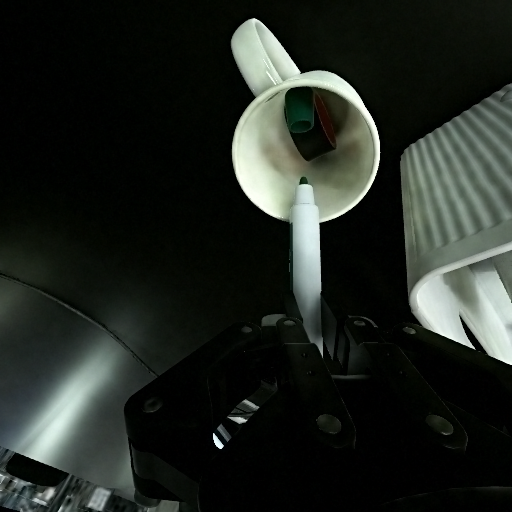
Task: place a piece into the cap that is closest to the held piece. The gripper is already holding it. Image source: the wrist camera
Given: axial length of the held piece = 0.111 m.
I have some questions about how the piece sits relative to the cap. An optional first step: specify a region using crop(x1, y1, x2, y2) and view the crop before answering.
crop(220, 110, 380, 270)
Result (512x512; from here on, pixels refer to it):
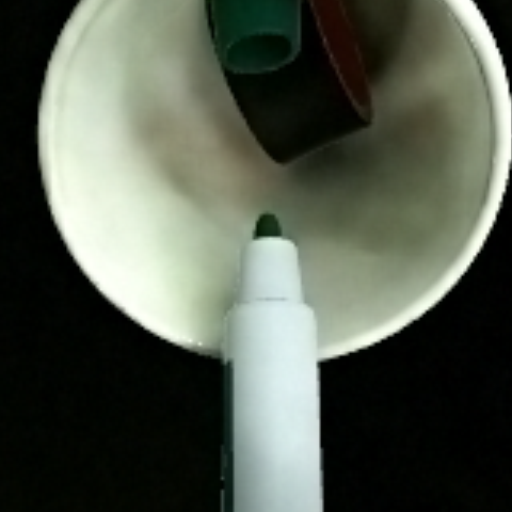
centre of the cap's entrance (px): [259, 53]
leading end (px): [267, 216]
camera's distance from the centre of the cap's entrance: 21.0 cm
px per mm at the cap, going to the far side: 2.8
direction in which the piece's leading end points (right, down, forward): [0.02, -0.98, 0.22]
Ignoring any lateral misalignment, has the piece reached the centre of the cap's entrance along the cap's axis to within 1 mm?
no
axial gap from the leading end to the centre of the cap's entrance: 35.1 mm
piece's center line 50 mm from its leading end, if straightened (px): [274, 466]
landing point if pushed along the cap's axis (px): [262, 50]
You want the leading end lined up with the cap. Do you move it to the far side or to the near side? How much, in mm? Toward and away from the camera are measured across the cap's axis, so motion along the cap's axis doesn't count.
far side, 0.8 mm
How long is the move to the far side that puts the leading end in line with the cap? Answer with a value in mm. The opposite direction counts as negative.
+0.8
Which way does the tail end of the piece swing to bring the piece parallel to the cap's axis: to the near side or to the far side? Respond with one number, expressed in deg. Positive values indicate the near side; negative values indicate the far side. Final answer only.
-5
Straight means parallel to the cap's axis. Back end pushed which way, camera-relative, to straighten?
Away from the camera.
